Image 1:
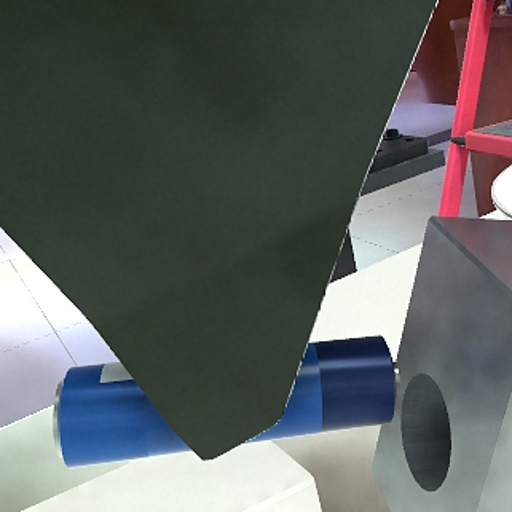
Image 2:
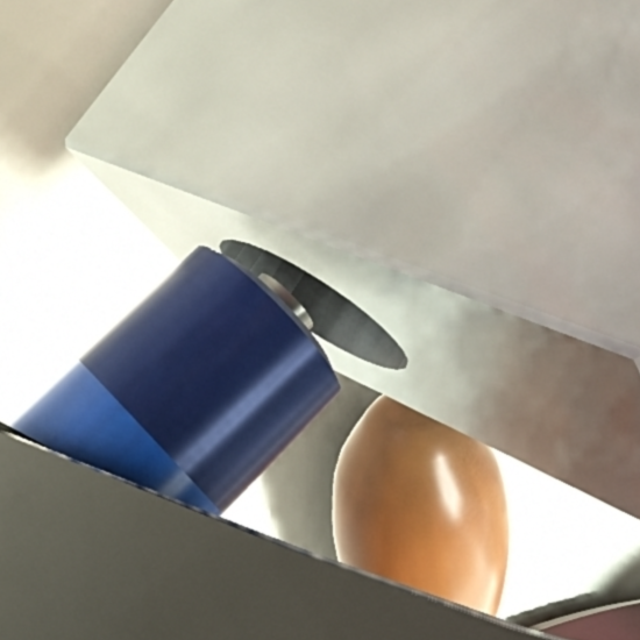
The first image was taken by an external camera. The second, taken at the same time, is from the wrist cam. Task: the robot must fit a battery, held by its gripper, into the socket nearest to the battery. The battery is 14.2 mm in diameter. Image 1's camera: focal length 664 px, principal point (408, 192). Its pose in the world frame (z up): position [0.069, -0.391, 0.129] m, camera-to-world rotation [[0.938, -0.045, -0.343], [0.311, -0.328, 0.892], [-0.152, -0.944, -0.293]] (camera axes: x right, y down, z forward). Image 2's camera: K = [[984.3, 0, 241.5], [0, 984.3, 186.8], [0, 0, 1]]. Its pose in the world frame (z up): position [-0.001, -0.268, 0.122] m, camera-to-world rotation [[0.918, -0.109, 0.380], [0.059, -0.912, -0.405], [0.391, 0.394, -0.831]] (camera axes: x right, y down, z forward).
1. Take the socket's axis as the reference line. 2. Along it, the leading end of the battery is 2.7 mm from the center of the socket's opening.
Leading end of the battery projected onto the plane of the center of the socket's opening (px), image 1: (410, 376)
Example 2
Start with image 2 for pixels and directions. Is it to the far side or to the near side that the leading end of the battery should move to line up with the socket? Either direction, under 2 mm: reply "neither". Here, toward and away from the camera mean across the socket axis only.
Far side
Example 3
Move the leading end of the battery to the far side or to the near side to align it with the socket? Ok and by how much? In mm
Far side, 9.2 mm
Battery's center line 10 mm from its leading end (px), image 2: (184, 400)
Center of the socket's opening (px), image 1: (424, 430)
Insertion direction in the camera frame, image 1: [0.90, 0.06, 0.42]
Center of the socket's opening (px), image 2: (311, 306)
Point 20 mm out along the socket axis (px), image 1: (302, 443)
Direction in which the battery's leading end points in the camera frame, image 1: [0.96, -0.04, 0.26]
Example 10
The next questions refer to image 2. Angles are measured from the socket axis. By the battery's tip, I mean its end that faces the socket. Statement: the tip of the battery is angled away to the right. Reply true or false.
true
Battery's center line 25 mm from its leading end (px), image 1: (240, 396)
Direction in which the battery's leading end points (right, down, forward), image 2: [0.71, -0.66, 0.24]
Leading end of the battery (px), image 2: (286, 300)
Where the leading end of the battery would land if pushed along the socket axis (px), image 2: (306, 269)
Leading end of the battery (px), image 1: (395, 377)
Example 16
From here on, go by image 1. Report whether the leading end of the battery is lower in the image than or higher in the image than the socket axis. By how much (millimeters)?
Higher, 8.6 mm
